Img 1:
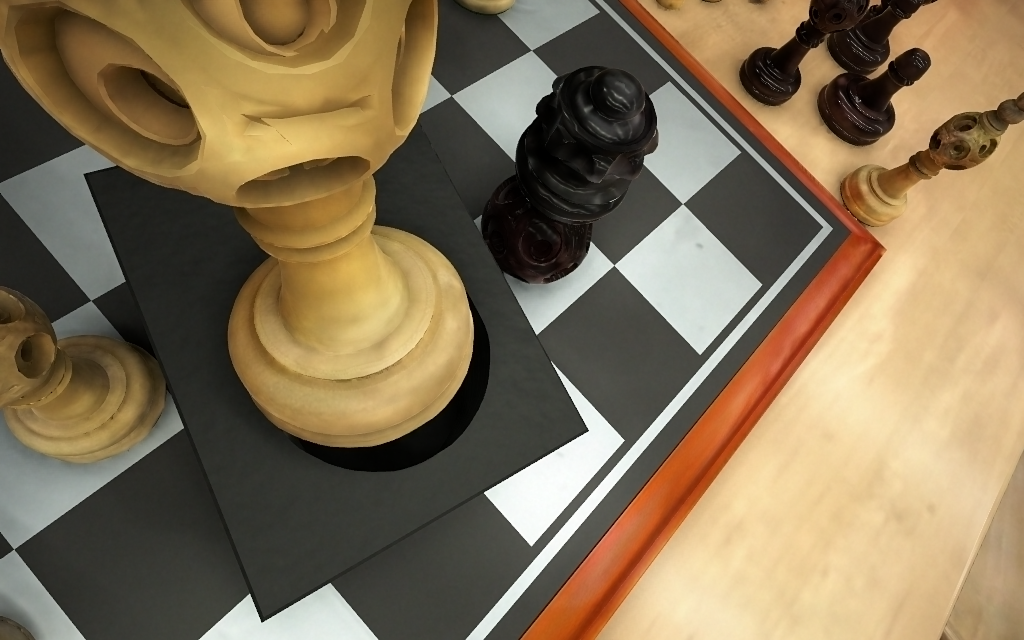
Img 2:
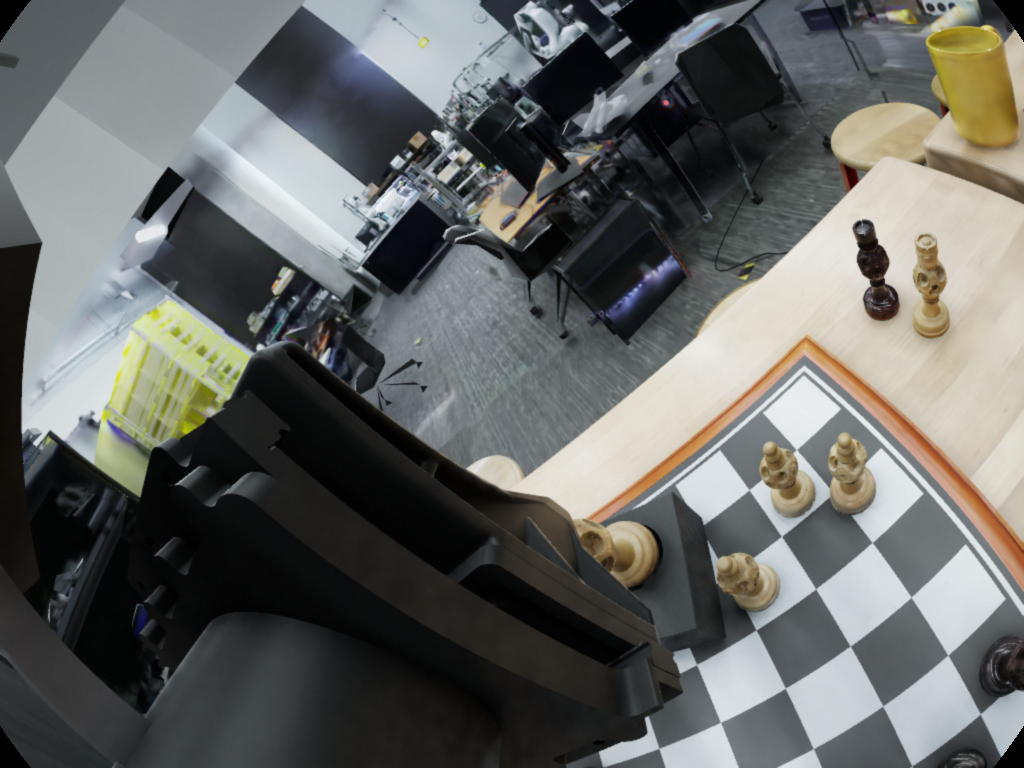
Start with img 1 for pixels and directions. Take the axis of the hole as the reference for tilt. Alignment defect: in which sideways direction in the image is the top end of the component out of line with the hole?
Left

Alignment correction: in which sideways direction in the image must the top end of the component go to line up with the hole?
Right

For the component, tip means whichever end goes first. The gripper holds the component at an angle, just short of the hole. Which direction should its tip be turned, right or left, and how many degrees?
Left, 10 degrees

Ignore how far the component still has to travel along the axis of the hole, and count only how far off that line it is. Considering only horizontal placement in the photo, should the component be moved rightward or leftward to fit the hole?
It should be moved rightward.

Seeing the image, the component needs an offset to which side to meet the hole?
The right

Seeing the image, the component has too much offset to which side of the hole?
The left

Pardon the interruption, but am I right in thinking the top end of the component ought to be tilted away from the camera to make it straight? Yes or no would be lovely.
No

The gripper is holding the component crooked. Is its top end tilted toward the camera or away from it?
away
